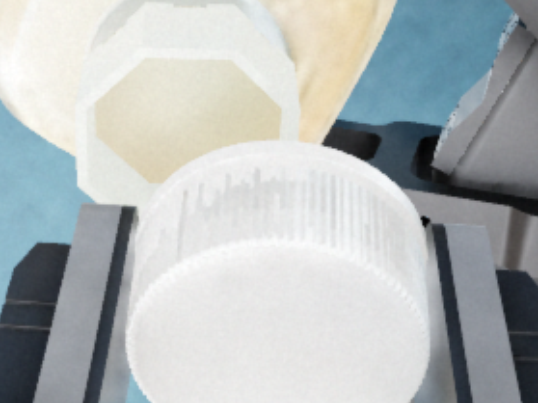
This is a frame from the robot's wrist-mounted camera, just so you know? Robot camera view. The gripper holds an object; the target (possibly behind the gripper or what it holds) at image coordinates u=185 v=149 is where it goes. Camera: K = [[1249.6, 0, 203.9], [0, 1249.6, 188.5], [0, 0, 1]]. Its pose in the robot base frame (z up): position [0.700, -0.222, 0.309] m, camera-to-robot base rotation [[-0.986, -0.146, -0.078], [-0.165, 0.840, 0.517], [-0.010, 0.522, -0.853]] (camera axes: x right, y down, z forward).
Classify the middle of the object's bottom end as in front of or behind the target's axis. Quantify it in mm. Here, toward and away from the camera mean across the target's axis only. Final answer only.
Behind, 9 mm
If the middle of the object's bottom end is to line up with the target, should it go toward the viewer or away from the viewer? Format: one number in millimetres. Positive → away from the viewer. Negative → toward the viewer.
-9
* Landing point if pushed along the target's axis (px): (275, 204)
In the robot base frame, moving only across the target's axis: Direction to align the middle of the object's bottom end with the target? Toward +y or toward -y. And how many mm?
-y, 6 mm
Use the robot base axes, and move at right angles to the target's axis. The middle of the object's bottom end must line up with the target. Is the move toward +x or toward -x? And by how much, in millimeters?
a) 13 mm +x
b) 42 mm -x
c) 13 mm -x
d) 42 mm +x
a
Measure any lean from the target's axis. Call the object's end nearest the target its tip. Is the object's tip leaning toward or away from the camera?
It's leaning toward the camera.
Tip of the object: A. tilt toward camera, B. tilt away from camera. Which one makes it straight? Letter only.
B
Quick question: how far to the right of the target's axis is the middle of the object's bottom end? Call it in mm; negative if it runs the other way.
+12
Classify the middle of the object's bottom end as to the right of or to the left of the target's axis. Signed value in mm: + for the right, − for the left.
+12
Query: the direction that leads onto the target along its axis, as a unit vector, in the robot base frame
[0.00, 0.00, -1.00]
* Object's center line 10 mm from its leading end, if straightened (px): (282, 304)
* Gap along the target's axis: 12 mm
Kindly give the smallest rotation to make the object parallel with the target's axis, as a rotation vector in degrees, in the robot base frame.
[7, -2, 0]
